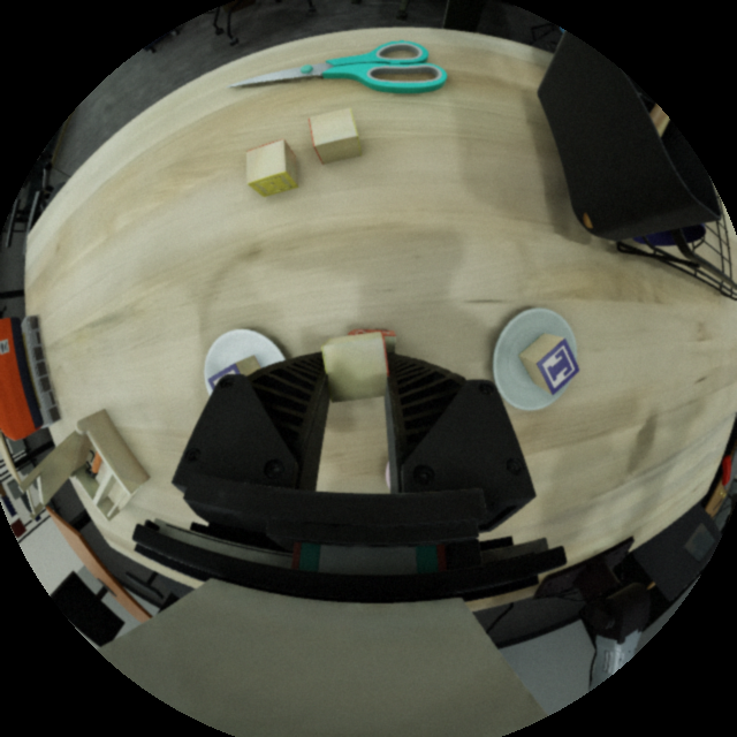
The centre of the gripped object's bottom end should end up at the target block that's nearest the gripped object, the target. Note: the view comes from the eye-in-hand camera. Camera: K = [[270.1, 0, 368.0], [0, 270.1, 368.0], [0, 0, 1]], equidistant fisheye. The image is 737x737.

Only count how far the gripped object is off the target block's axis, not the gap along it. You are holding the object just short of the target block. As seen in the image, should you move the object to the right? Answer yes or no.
Yes
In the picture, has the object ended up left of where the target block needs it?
Yes
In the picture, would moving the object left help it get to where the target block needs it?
No
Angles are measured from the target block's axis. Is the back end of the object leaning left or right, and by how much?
Right, 3°
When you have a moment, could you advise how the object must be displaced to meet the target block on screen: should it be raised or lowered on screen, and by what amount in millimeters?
Lowered, 1.2 mm
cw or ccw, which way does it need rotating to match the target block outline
cw
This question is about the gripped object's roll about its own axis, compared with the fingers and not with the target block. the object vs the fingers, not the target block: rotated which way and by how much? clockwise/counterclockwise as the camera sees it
counterclockwise, 9°
